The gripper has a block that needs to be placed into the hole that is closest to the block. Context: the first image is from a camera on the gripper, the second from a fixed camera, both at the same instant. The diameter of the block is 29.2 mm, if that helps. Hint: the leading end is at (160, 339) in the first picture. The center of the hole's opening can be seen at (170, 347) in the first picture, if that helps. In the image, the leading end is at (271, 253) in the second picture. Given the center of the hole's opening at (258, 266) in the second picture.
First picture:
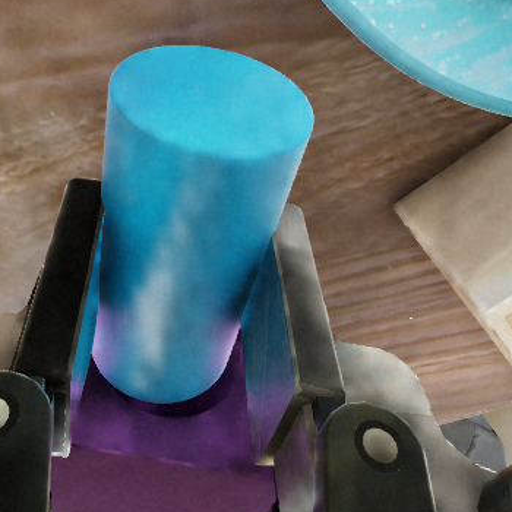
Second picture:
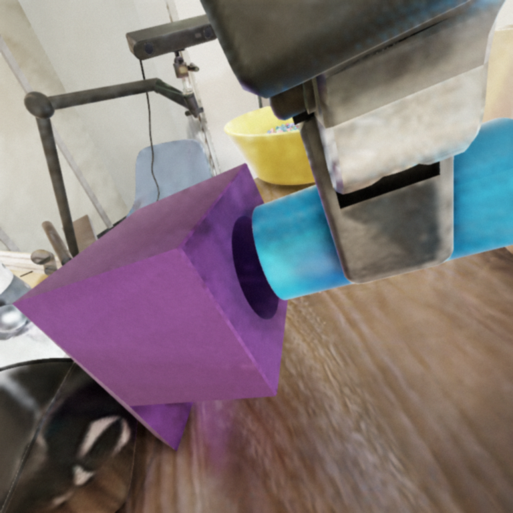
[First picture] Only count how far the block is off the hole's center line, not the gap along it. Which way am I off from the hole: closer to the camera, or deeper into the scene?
Closer to the camera.
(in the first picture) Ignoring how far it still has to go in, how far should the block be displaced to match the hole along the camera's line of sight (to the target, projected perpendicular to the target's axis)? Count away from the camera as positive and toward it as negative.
+2 mm
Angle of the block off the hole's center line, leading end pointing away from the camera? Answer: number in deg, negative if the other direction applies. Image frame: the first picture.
0
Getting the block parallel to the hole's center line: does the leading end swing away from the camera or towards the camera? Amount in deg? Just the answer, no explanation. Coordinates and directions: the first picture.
0°
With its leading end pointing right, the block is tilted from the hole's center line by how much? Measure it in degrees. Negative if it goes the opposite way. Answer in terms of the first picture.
4
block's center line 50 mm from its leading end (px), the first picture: (202, 148)
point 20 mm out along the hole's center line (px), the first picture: (190, 290)
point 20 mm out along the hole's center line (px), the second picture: (323, 249)
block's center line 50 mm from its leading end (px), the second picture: (460, 195)
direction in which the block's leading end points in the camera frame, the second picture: [-0.91, 0.28, 0.30]
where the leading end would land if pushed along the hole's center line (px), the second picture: (258, 256)
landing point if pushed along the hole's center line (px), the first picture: (156, 351)
